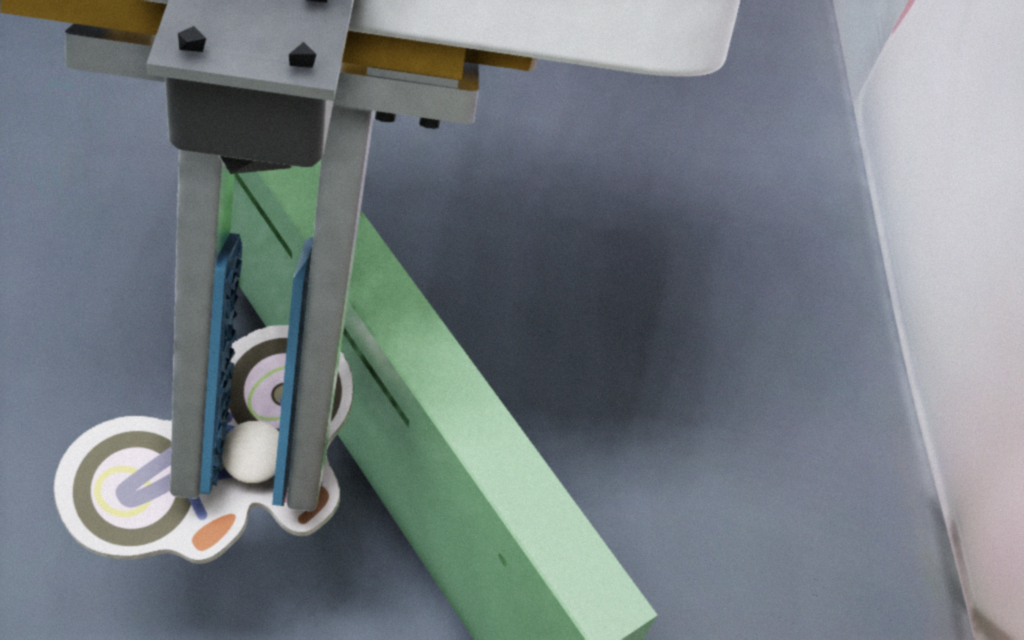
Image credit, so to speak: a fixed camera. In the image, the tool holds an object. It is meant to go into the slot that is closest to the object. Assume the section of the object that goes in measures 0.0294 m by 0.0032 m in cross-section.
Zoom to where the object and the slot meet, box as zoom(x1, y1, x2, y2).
zoom(0, 140, 500, 640)
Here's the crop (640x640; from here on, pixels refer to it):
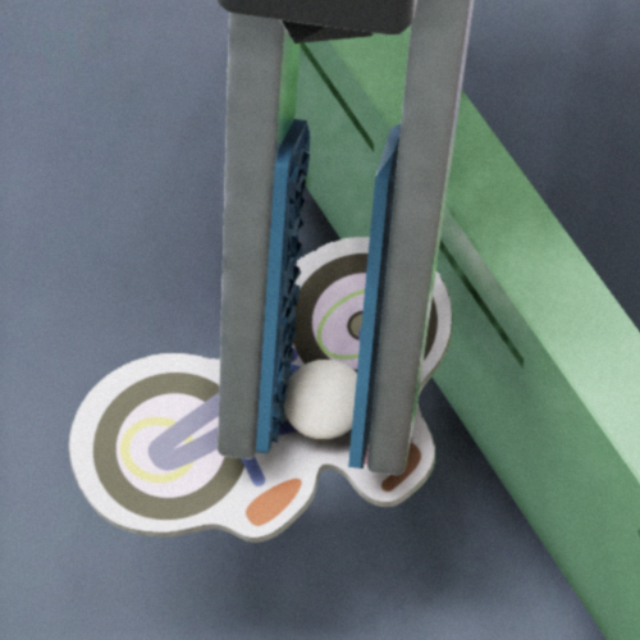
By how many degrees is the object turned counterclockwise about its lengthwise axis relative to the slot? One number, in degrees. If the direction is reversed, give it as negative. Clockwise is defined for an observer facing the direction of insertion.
-8.2
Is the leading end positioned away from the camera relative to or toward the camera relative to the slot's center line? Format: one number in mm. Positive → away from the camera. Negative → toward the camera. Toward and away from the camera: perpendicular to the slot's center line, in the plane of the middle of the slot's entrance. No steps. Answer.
2
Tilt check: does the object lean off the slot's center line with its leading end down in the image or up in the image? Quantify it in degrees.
Up, 1.7 degrees
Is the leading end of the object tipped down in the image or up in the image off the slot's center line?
Up
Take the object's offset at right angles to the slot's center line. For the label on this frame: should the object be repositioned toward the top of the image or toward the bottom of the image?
Bottom
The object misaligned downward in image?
No
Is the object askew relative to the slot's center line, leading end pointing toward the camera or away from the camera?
Toward
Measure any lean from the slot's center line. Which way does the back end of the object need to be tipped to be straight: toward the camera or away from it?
The back end needs to be tipped toward the camera.
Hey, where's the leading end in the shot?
(439, 276)
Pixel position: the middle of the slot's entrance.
(479, 300)
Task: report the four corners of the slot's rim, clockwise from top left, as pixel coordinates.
(436, 233), (524, 359), (523, 369), (436, 244)
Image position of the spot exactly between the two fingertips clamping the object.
(320, 431)
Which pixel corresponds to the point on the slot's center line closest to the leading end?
(460, 310)
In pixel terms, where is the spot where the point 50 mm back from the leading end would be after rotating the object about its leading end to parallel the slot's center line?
(183, 409)
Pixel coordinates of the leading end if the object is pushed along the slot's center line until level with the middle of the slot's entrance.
(458, 267)
